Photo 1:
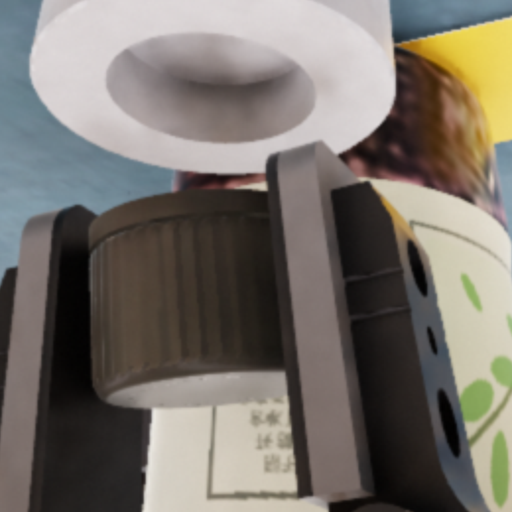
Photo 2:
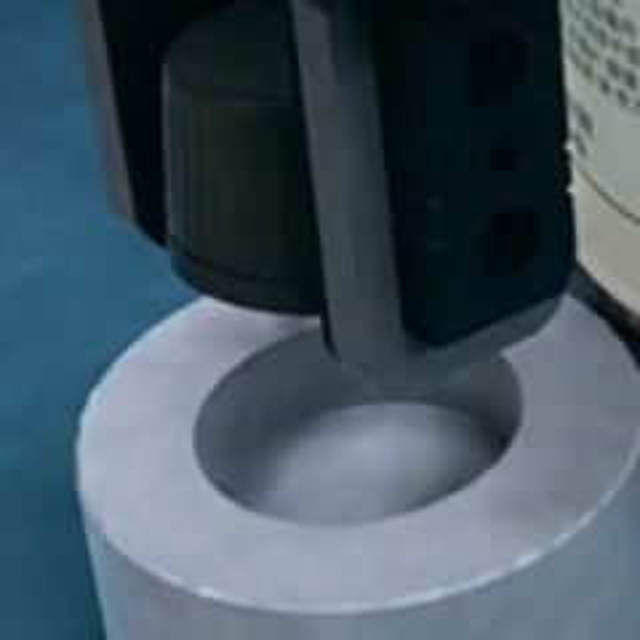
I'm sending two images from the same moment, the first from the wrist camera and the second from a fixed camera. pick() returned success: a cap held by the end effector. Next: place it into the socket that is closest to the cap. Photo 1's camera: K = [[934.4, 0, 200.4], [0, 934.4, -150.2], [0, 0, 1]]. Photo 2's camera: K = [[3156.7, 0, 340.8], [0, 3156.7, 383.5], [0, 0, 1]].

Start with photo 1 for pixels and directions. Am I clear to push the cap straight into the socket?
No. Tilt the cap's back end 9° left and 7° closer to the camera, pivoting on its leading end. Then guide it straight in.
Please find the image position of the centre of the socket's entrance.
(210, 92)
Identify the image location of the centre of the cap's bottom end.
(200, 224)
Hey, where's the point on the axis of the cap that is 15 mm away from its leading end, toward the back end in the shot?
(210, 347)
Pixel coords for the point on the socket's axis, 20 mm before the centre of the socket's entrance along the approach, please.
(201, 223)
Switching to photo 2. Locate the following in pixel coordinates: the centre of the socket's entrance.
(357, 416)
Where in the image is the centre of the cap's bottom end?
(331, 244)
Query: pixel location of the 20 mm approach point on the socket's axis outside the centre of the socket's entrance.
(335, 245)
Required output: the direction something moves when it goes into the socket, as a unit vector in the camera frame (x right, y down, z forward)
[0.11, 0.79, 0.60]
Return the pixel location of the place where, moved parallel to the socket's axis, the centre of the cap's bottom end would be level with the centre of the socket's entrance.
(354, 418)
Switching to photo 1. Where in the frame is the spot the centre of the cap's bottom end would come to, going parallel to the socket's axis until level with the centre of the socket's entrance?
(209, 91)
